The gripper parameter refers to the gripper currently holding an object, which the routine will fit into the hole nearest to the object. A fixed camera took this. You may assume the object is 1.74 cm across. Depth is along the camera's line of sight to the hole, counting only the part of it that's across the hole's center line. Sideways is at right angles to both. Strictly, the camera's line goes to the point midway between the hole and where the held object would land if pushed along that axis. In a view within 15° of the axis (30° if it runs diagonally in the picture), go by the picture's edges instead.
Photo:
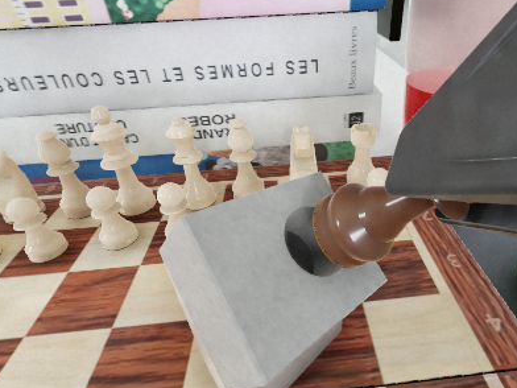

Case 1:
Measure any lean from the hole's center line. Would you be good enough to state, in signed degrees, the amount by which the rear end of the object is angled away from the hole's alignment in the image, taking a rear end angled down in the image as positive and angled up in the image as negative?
+5.5°

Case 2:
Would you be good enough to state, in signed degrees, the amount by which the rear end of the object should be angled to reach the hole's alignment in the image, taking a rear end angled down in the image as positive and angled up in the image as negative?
-5.5°

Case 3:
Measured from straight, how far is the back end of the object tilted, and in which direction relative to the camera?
3.0°, away from the camera

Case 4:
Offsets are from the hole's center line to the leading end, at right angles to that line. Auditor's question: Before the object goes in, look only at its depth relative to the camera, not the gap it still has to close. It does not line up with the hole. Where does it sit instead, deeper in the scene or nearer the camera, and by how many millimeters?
Nearer the camera, 1.4 mm

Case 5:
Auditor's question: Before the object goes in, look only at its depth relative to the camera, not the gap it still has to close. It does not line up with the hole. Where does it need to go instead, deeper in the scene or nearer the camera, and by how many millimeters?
Deeper in the scene, 1.4 mm

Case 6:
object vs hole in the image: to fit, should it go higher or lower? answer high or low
high

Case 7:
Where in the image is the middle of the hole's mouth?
(317, 239)

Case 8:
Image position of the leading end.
(342, 230)

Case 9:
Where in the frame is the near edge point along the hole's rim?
(291, 256)

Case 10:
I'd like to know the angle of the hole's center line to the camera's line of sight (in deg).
41.2°

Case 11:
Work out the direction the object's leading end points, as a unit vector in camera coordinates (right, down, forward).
[-0.62, 0.40, 0.68]

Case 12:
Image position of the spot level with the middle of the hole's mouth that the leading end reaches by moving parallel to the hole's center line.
(316, 247)
